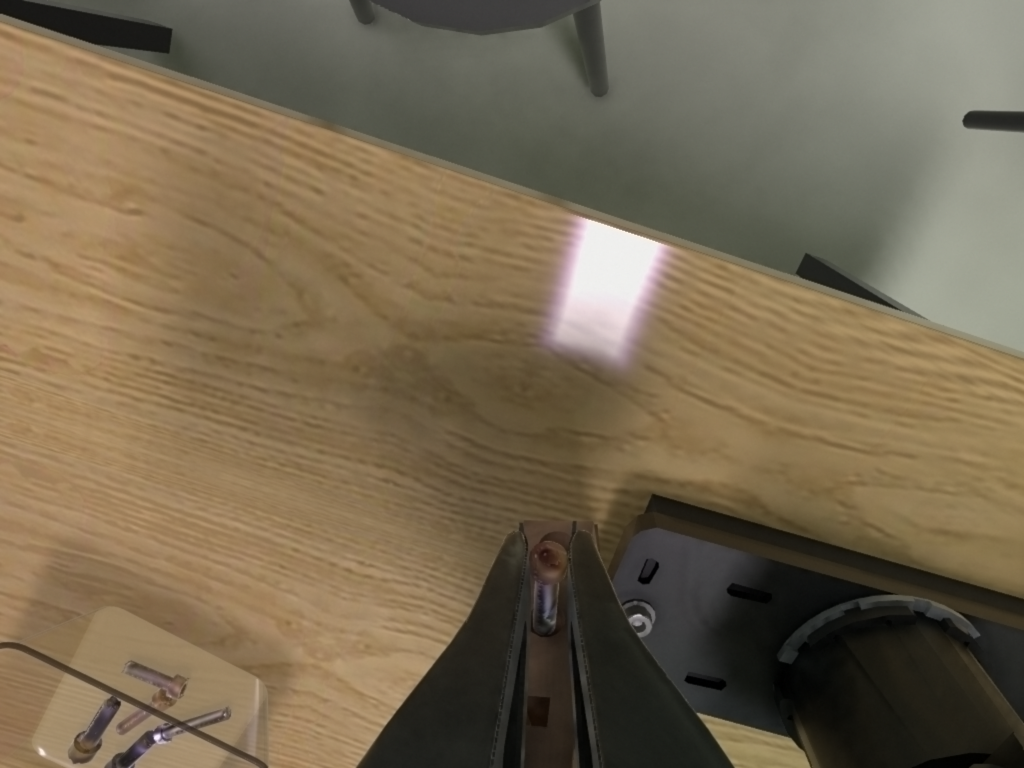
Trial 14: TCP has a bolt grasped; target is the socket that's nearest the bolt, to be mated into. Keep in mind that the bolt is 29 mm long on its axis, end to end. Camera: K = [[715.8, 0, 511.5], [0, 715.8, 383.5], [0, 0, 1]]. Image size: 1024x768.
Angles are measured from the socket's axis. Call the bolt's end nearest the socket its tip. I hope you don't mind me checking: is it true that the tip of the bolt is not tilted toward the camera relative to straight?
Yes
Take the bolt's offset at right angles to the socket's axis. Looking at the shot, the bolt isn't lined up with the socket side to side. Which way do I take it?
Right
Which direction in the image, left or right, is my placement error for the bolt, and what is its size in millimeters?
Left, 1 mm
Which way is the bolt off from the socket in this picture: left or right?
left
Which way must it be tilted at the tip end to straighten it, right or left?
right
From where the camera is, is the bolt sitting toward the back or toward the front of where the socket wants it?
front
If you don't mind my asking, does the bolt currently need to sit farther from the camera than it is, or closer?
farther
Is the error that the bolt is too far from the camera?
No
